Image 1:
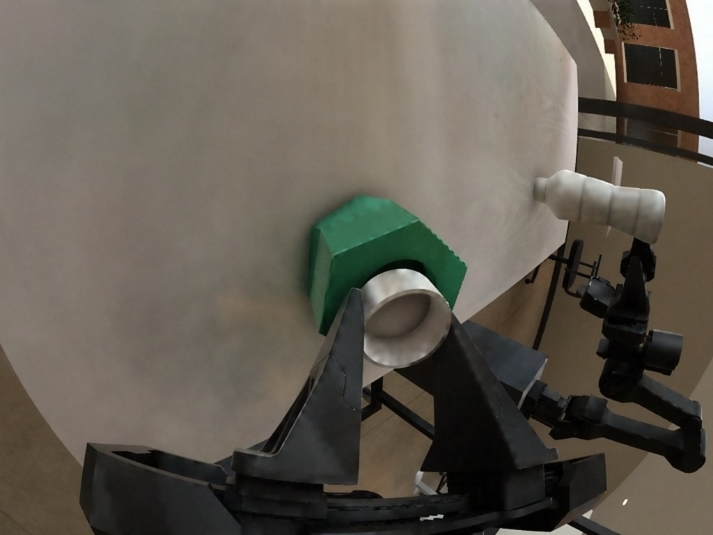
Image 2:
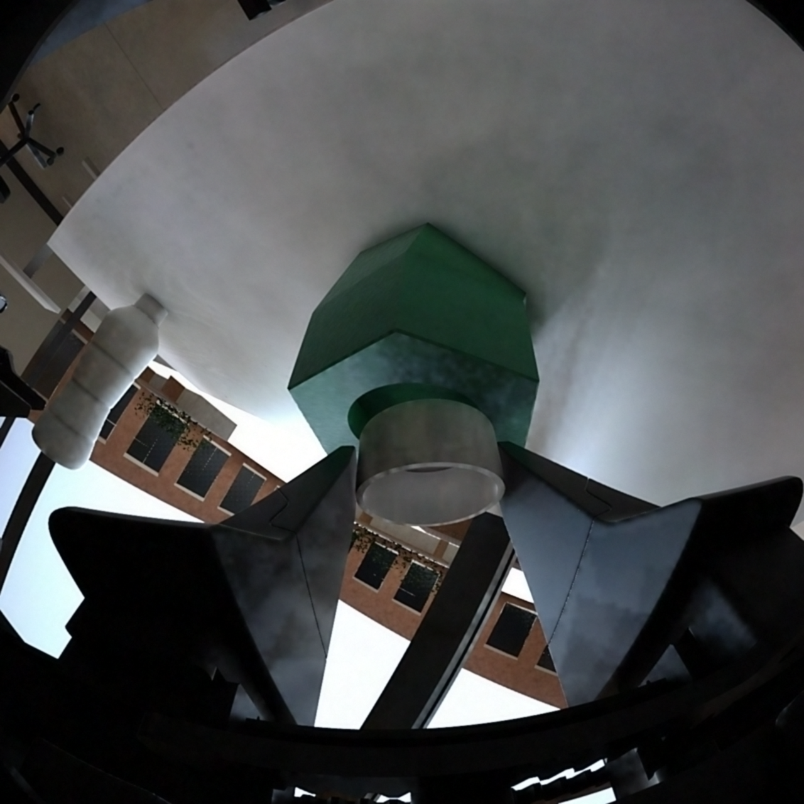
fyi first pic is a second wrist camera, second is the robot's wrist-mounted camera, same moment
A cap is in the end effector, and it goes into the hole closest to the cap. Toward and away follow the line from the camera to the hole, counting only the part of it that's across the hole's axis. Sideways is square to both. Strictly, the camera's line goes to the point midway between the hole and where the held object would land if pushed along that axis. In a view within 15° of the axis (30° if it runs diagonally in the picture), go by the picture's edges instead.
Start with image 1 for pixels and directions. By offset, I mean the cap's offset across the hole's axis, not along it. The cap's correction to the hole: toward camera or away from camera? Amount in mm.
Away from camera, 1.9 mm.

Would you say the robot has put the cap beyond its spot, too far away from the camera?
No

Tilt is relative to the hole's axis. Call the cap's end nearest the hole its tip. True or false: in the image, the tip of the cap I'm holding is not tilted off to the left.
True

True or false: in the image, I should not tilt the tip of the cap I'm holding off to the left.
False

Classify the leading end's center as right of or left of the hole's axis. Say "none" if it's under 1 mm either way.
left
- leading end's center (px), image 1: (393, 305)
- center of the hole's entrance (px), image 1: (397, 300)
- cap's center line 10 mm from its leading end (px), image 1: (399, 318)
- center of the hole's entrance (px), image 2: (416, 427)
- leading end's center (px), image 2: (427, 437)
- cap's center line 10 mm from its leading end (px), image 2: (429, 468)
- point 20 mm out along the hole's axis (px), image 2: (411, 490)
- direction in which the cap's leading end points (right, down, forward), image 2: [-0.01, -0.78, 0.62]
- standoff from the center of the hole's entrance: 3.9 mm
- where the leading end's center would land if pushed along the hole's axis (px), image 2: (427, 425)
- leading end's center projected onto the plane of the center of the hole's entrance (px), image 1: (390, 301)

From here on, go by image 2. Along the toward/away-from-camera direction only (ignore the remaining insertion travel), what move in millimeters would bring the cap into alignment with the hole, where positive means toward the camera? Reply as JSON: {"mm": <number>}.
{"mm": -1.1}

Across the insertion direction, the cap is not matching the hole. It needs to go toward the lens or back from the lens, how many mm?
Back from the lens, 1.1 mm.
